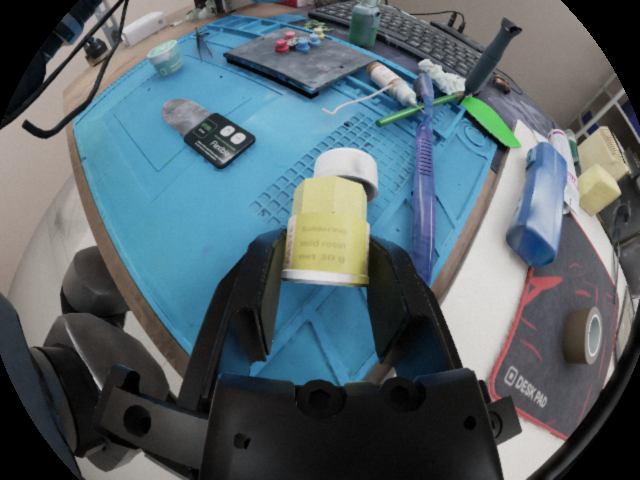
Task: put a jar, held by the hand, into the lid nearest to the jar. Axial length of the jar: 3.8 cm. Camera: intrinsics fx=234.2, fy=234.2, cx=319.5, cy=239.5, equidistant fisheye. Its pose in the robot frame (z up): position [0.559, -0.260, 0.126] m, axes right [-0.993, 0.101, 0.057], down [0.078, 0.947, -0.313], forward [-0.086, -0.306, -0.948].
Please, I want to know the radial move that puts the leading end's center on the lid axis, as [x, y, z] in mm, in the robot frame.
[-8.5, 1.1, -20.5]

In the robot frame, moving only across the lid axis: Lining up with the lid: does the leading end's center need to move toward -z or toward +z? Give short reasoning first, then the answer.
Move to the right ≈ 6.4 mm, along [-0.98, 0.18, 0.10]
Move further from the camera ≈ 21.3 mm, along [-0.11, 0.00, -0.99]
z: 6.4 × 0.1 + 21.3 × -0.99 = -20.4 mm
Answer: -z

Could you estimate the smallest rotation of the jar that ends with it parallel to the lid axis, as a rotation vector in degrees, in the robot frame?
[6, -1, 0]

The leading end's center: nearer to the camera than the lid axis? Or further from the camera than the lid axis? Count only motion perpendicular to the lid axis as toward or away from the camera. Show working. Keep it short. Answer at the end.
Leading end at [331, 192], lid at [344, 193]
Gap along the axis ≈ 11.6 mm
Pushed straight in, it lands at [332, 169]
Its miss has a component of 22.9 px nearer to the camera
Scale that way ≈ 1.08 px/mm
Offset = 22.9 / 1.08 = 21.2 mm
Answer: nearer

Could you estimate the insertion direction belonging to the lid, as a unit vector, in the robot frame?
[-0.18, -0.98, 0.02]

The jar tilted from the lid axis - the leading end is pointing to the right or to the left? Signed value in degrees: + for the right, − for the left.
0

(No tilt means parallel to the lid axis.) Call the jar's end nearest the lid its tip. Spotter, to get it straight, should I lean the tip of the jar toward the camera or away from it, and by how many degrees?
Away from the camera, 6°

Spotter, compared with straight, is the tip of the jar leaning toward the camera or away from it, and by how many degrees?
Toward the camera, 6°
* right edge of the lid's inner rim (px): [375, 195]
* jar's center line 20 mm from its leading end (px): [327, 238]
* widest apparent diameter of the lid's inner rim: 61 px
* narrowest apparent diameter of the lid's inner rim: 30 px
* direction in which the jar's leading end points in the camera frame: [0.08, -0.98, 0.19]
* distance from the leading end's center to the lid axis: 22.2 mm
